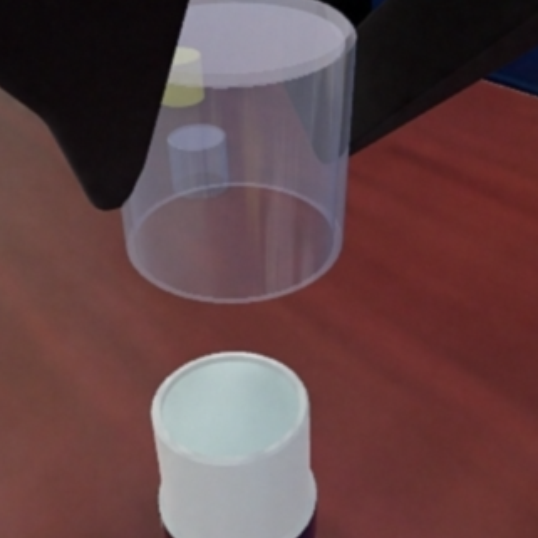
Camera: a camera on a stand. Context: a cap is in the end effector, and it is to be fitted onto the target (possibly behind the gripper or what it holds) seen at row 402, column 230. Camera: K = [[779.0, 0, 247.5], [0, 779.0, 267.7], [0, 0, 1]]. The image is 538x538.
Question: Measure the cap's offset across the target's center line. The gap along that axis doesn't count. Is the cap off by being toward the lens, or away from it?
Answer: Toward the lens, 3.4 mm.
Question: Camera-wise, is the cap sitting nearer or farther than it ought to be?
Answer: nearer
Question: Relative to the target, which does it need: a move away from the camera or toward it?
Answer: away
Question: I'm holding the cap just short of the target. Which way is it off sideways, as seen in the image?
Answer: Right.
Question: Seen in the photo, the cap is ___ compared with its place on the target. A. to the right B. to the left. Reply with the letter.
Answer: A
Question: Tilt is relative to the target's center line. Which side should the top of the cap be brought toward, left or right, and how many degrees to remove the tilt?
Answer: Left, 2°
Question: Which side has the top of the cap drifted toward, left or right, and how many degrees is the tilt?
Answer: Right, 2°
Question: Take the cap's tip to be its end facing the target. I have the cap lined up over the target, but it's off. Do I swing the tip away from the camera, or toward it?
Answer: Toward the camera.
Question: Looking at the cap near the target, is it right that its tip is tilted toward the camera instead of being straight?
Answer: No
